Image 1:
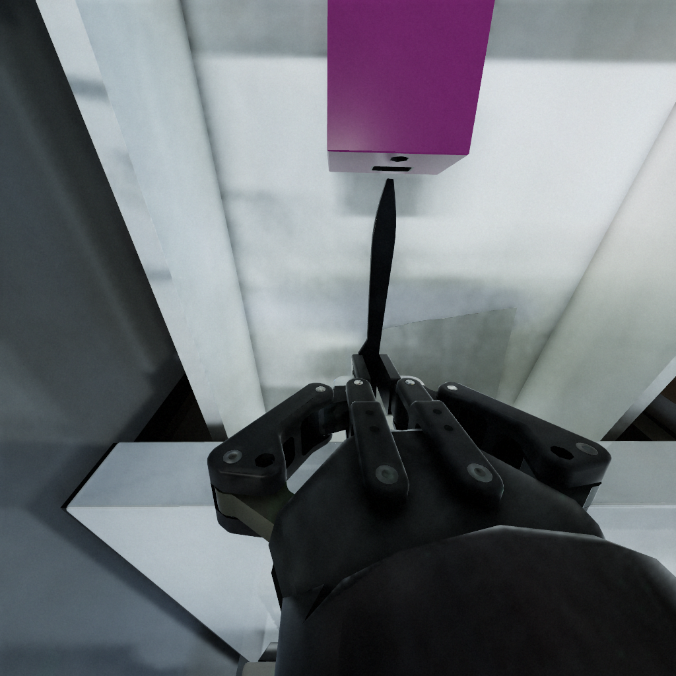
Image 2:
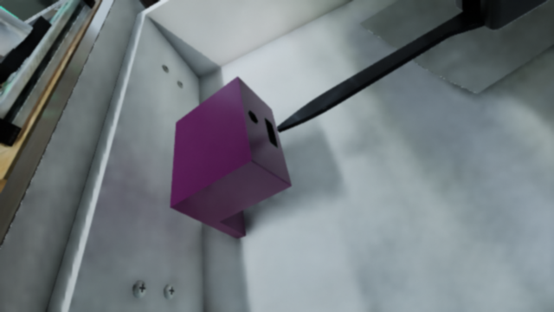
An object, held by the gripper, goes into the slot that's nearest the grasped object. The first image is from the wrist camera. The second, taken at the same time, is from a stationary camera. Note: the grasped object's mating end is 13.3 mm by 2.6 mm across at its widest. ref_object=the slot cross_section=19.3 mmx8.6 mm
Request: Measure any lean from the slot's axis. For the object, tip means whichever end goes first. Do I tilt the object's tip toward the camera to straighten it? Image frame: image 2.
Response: Yes.
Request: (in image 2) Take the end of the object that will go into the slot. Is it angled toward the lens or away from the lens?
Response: Away from the lens
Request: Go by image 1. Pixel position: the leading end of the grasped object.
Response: [389, 179]
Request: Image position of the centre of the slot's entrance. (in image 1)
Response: [391, 169]
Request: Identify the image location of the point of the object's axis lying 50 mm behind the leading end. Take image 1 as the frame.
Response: [380, 277]
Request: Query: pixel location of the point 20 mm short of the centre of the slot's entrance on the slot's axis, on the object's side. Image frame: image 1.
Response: [387, 212]
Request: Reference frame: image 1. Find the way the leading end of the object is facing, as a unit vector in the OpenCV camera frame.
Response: [0.04, -0.94, -0.33]
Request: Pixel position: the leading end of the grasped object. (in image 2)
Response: [278, 129]
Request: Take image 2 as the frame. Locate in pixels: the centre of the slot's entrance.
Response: [271, 132]
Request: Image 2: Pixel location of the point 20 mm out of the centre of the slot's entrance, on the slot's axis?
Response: [300, 114]
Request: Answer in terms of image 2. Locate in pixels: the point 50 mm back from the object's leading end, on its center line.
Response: [360, 80]
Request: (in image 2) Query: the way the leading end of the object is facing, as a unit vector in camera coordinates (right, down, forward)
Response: [-0.81, 0.45, 0.38]
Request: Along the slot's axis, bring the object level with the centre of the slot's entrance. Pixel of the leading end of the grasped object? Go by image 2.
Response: [271, 133]
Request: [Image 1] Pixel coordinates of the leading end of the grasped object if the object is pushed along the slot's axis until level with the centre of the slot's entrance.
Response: [390, 169]
